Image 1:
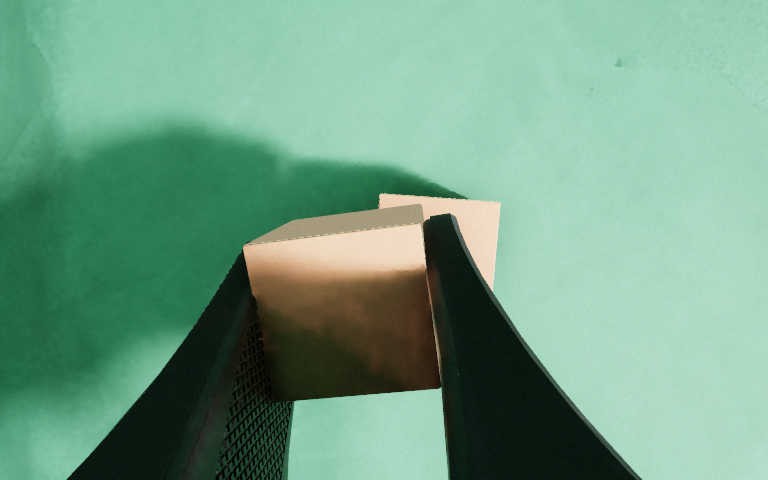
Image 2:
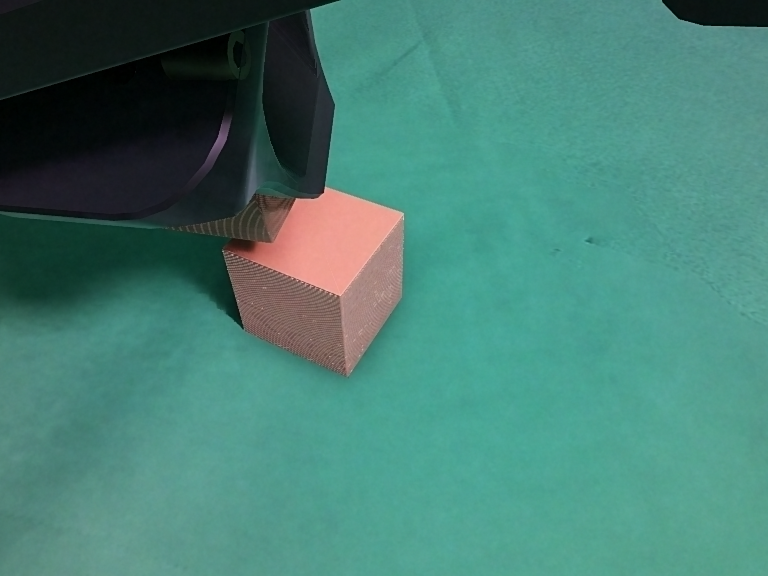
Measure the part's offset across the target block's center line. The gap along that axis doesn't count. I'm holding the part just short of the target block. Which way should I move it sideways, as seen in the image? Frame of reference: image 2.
Right.

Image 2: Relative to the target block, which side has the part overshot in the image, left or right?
Left

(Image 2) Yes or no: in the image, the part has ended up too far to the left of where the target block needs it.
Yes

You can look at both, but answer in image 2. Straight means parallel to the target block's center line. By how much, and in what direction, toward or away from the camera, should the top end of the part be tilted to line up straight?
2° away from the camera

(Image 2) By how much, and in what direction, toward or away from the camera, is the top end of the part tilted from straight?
2° toward the camera

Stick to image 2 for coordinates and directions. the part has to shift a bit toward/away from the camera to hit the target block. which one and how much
toward, 7.9 mm

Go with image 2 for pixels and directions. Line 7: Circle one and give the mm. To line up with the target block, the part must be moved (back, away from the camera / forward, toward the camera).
Forward, toward the camera, 7.9 mm

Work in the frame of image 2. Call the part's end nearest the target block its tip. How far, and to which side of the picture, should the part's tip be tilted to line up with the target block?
7° to the left

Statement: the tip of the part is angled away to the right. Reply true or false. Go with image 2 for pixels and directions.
true

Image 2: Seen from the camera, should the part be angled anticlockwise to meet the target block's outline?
No

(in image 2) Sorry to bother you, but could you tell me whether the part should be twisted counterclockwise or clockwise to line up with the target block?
Clockwise

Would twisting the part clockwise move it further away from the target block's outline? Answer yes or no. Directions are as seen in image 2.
No
